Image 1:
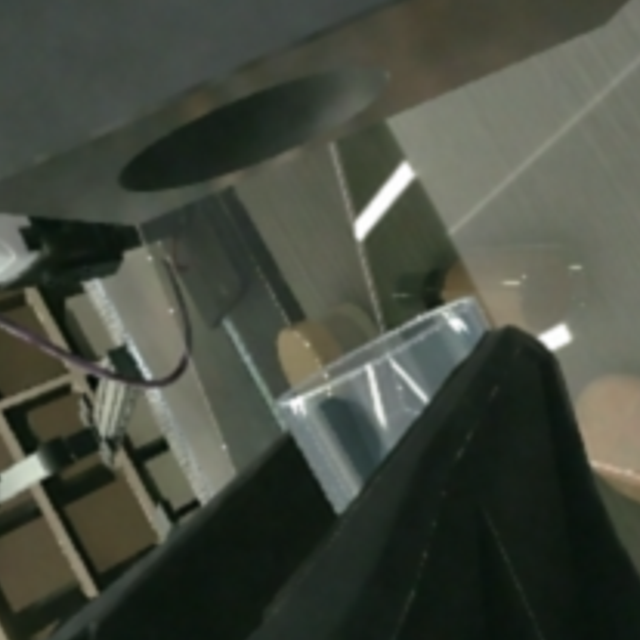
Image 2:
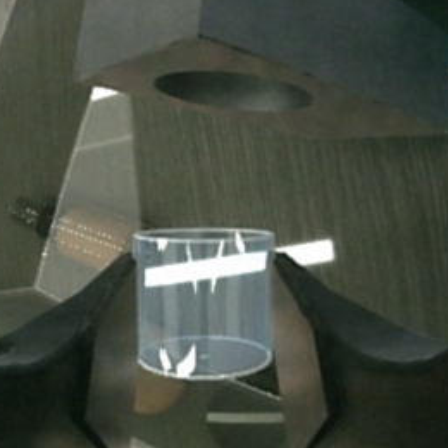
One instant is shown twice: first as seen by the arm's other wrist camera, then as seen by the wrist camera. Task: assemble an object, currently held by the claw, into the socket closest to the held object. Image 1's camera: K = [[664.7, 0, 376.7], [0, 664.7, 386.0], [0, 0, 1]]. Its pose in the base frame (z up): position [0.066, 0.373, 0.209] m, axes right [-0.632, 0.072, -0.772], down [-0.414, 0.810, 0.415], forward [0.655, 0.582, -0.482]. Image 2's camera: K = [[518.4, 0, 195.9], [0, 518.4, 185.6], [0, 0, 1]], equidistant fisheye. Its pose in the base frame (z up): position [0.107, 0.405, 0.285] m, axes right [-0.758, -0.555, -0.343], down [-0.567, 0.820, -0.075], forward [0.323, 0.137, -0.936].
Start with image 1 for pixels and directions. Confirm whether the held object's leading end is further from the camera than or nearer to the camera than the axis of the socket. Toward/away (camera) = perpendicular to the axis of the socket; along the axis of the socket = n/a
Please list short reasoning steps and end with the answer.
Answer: Image 1: leading end at (373, 348), socket at (257, 135)
Image 2: leading end at (203, 233), socket at (233, 93)
Let g be the gap along the axis, d the offset away from image 1's camera, and s the offset to the right in image 1
s ≈ 4.2 mm
In image 1 it looks 38.1 mm out along the axis: 0.98 g + 0.21 d = 38.1
In image 2 it looks -4.0 mm across the axis (right is positive): -0.69 d + 0.73 s = -4.0
Solving: g = 36.7 mm, d = 10.2 mm
Final answer: further
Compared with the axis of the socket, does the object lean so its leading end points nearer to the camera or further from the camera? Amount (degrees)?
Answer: 3° further
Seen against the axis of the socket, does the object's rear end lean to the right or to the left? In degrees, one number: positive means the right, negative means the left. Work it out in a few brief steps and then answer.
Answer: Leading end at (373, 348)
10 mm back along its center line: (400, 399)
If it were straight, that would be at (394, 401)
The difference has a component of 6.1 px to the right
At about 5.76 px/mm, that's 6.1 / 5.76 = 1.1 mm
Its rear end leans asin(1.1 / 10) = 6° that way, so its leading end points to the left
Final answer: +6
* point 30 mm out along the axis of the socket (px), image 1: (336, 326)
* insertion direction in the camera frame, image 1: [-0.37, -0.91, -0.19]
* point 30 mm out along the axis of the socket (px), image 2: (220, 210)
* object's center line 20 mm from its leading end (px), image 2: (203, 305)
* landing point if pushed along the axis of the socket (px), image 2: (218, 100)
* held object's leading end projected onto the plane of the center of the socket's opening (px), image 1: (288, 138)
